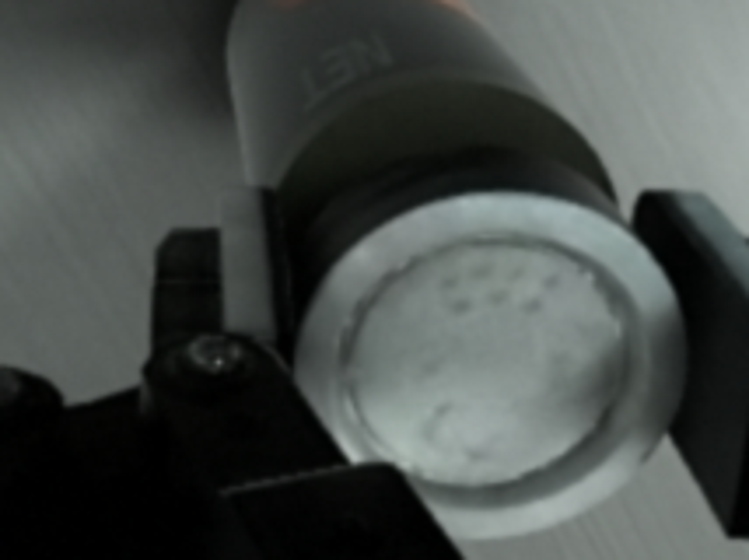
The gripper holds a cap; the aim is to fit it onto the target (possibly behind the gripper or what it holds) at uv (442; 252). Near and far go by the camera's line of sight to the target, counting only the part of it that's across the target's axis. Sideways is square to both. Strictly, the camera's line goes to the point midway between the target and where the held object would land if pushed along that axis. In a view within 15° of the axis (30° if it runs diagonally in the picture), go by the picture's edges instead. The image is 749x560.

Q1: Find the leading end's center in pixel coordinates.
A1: (462, 314)
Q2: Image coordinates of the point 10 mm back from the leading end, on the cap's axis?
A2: (482, 362)
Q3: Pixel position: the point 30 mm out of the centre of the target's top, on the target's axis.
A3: (500, 382)
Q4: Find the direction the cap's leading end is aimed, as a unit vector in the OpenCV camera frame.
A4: [-0.01, -0.35, 0.94]
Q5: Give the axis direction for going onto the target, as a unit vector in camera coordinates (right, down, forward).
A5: [0.00, -0.29, 0.96]
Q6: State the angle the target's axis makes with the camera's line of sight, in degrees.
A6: 25°
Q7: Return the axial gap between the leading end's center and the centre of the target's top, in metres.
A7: 0.0051 m
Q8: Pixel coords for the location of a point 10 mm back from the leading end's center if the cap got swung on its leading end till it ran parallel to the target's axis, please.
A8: (481, 356)
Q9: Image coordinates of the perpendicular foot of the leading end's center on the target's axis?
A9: (450, 271)
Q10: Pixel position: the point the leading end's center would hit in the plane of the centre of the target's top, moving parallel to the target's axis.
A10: (454, 294)
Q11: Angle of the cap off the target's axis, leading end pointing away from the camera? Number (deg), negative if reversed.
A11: -4
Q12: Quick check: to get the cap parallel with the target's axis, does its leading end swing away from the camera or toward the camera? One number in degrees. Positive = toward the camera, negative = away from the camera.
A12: -4
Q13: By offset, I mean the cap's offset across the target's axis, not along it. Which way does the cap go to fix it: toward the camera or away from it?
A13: Toward the camera, 5.3 mm.
